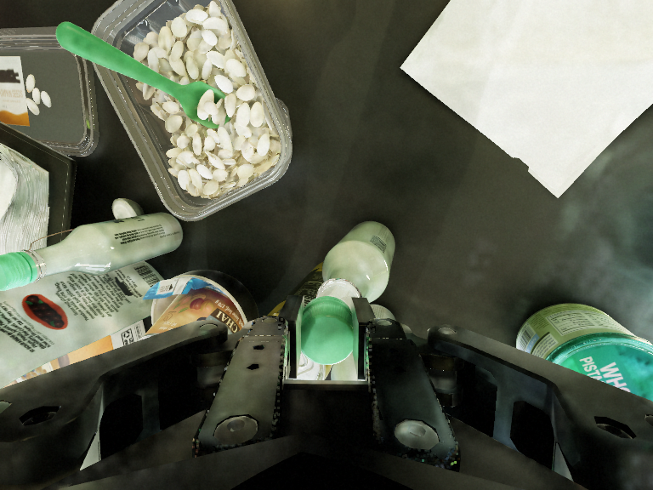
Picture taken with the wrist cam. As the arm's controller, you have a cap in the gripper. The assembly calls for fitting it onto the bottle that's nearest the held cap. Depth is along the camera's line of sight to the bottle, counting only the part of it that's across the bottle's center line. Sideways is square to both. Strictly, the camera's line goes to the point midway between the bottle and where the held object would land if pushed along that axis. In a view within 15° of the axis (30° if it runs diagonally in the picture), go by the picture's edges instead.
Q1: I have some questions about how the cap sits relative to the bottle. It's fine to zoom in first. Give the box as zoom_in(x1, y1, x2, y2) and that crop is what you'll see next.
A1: zoom_in(280, 260, 380, 360)
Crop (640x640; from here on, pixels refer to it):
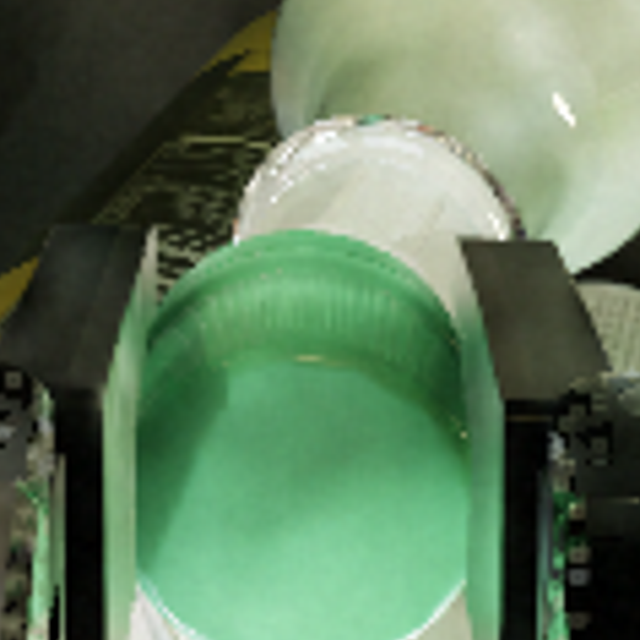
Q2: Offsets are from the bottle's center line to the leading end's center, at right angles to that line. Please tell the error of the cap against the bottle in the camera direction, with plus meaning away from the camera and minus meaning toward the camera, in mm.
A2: -1.5 mm
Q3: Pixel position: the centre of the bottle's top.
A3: x=333, y=345
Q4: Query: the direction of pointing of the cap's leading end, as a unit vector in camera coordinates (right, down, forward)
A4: [0.01, -0.26, 0.97]
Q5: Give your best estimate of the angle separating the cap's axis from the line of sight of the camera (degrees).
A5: 29
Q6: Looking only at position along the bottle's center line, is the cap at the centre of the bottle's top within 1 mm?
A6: No
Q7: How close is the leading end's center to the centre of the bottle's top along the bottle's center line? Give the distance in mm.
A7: 9.7 mm
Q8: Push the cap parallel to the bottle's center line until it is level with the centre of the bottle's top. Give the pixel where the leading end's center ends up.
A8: x=333, y=326
